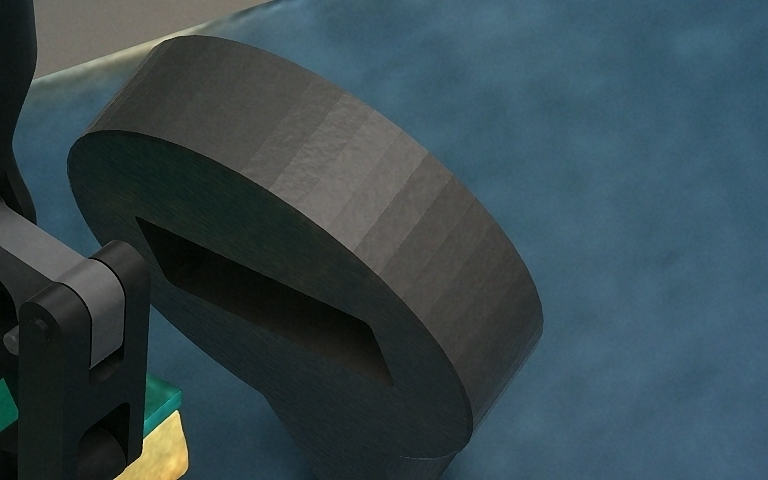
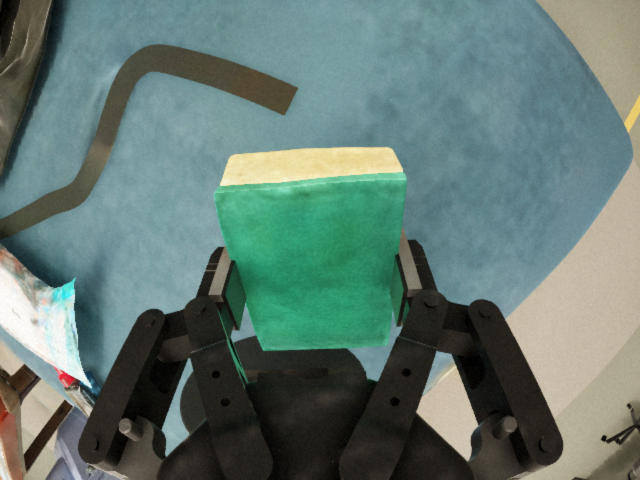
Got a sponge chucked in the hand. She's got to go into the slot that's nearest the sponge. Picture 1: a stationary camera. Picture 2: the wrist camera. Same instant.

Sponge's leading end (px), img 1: [81, 372]
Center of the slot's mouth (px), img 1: [264, 302]
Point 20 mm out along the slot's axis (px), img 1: [214, 367]
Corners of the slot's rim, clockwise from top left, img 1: [133, 214], [370, 323], [398, 391], [167, 282]
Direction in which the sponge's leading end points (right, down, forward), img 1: [0.62, -0.48, 0.62]
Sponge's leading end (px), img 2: [323, 331]
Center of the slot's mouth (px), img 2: [271, 385]
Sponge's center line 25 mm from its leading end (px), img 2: [321, 302]
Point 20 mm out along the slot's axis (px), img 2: [264, 360]
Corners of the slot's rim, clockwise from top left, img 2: [222, 370], [328, 367], [329, 400], [210, 400]
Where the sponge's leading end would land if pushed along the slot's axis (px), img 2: [328, 373]
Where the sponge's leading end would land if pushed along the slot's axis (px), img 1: [162, 270]
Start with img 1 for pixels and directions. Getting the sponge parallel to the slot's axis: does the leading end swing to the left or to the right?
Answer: Left
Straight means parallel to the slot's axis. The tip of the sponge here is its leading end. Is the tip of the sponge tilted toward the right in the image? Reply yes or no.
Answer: yes
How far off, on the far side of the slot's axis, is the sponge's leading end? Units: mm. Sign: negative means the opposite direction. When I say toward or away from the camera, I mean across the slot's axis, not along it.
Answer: 26.3
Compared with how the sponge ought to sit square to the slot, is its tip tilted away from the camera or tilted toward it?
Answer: Away from the camera
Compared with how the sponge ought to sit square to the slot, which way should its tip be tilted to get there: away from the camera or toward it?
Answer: Toward it
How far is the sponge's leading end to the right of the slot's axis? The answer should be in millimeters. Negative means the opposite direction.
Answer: -23.6
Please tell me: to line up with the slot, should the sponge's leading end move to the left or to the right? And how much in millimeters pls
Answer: 23.6 mm right
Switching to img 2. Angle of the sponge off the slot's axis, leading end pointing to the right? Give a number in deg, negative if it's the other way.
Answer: 2
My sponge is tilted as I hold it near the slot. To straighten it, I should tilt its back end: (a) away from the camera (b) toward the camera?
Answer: a
